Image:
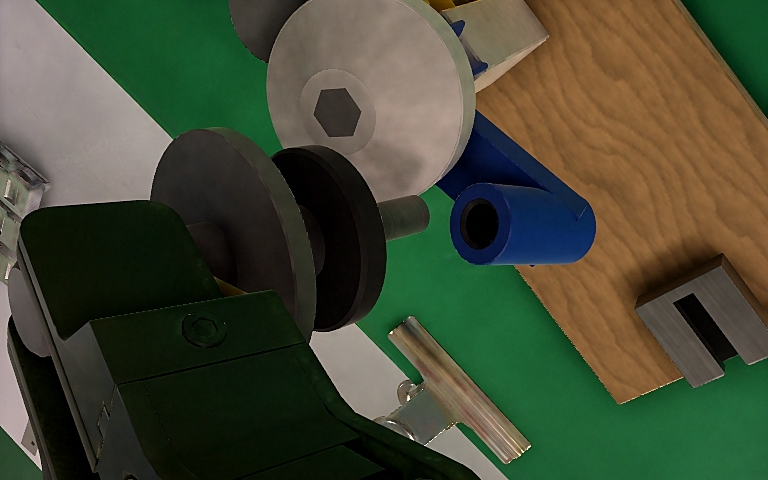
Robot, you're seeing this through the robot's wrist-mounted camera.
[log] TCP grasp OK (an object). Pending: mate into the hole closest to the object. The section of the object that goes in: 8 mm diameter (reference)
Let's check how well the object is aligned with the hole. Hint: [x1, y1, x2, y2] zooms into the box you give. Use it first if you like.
[280, 70, 560, 350]
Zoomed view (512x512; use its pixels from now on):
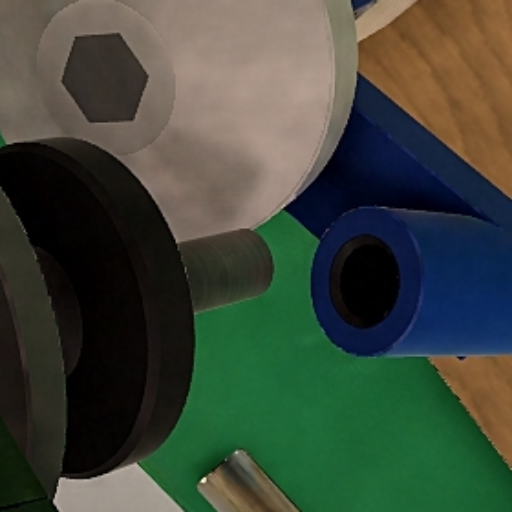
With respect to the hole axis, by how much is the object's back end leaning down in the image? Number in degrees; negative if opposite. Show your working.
Leading end at [252, 262]
30 mm back along its center line: [45, 313]
If it were straight, that would be at [38, 256]
The difference has a component of 56.2 px down in the image
At about 10.08 px/mm, that's 56.2 / 10.08 = 5.6 mm
Its back end leans asin(5.6 / 30) = 11° that way, so its leading end points up in the image
=> 11
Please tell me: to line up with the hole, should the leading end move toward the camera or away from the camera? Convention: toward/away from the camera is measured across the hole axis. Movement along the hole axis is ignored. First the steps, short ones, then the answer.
Leading end at [252, 262], hole at [364, 281]
Gap along the axis ≈ 7.6 mm
Pushed straight in, it lands at [298, 263]
Its miss has a component of 66.1 px away from the camera
Scale that way ≈ 6.53 px/mm
Offset = 66.1 / 6.53 = 10.1 mm
=> toward
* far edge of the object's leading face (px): [227, 261]
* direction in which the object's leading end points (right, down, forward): [0.72, -0.19, 0.67]
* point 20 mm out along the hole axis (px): [236, 279]
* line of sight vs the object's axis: 45 degrees
